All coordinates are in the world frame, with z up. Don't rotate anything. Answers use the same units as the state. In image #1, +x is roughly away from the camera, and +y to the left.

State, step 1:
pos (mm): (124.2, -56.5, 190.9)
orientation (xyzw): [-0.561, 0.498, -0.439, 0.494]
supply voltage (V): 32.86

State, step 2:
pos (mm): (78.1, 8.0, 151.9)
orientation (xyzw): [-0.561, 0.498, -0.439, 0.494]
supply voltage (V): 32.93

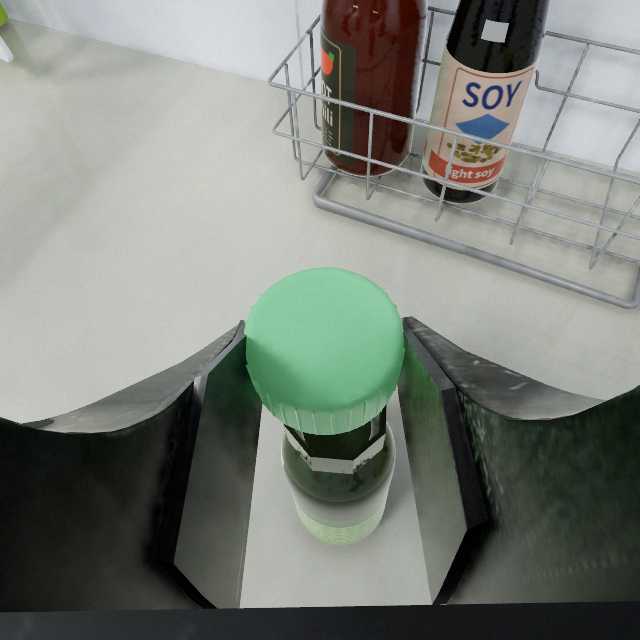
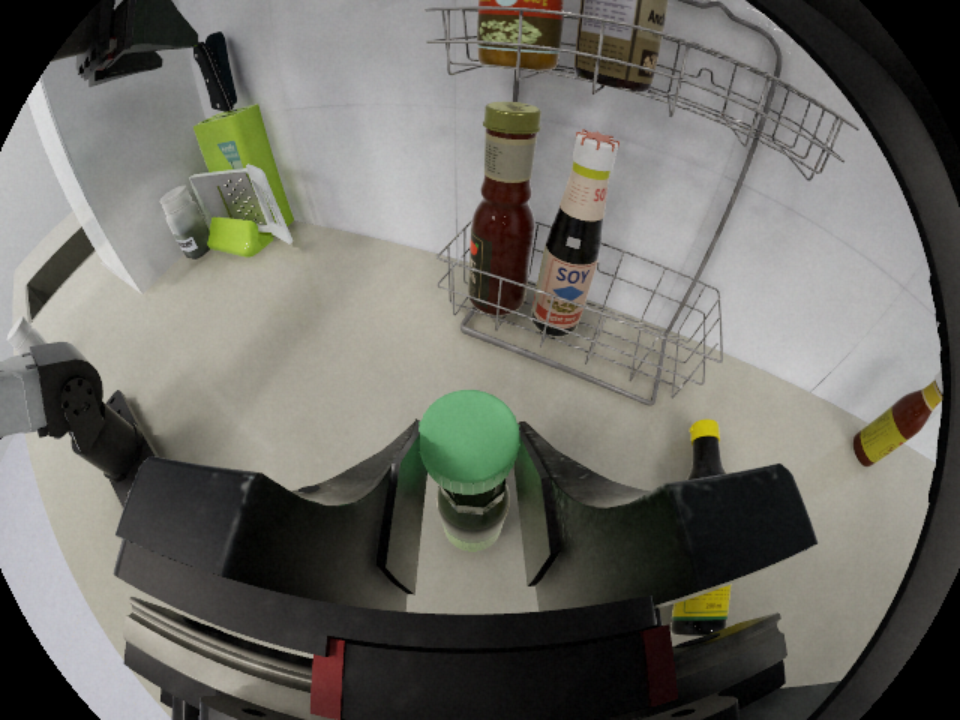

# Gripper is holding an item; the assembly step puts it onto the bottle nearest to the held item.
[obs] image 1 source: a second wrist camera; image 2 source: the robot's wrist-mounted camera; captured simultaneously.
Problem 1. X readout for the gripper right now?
78.1 mm
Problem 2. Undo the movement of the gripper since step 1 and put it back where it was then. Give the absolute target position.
(124.2, -56.5, 190.9)
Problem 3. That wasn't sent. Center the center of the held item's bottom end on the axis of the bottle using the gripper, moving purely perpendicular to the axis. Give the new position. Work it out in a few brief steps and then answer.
Now at (78.1, 8.0, 151.9)
Move by (-1.8, -2.4, 0.0)
x: 78.1 - 1.8 = 76.3
y: 8.0 - 2.4 = 5.6
z: 151.9 + 0.0 = 151.9
Answer: (76.3, 5.6, 151.9)
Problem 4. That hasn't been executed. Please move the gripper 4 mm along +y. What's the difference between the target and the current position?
(0.0, 4.0, 0.0)
